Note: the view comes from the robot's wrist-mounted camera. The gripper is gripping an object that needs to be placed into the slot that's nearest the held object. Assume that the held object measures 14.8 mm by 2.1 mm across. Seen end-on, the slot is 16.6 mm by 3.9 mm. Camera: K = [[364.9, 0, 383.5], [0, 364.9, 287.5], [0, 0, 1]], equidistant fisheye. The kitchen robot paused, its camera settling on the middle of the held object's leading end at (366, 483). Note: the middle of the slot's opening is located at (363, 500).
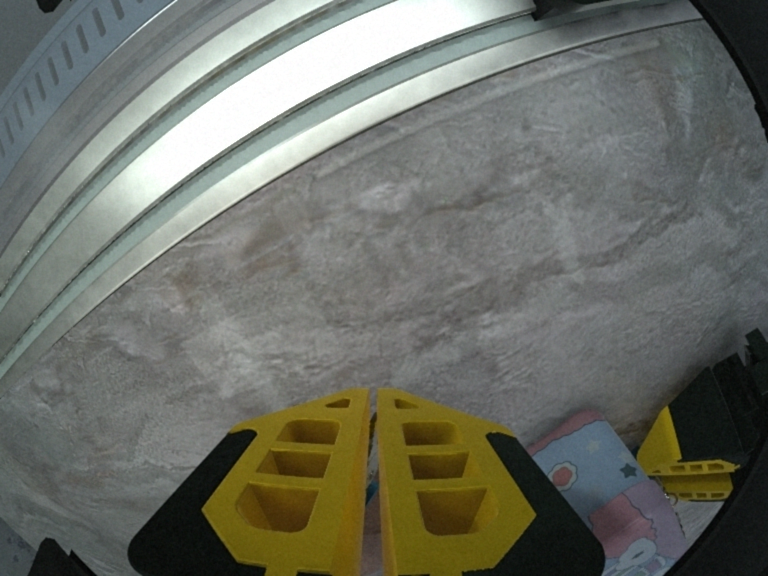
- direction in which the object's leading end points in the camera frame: [-0.11, 0.92, 0.37]
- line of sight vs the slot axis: 36°
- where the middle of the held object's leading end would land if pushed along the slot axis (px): (362, 506)

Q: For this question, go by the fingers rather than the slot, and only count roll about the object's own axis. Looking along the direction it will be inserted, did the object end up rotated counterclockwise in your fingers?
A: No

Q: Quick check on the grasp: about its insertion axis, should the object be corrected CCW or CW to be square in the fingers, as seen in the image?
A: CCW

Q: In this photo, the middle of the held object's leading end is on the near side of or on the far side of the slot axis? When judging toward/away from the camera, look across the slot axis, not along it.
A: near side

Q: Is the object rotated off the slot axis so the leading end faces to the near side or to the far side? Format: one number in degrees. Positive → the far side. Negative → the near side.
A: 1
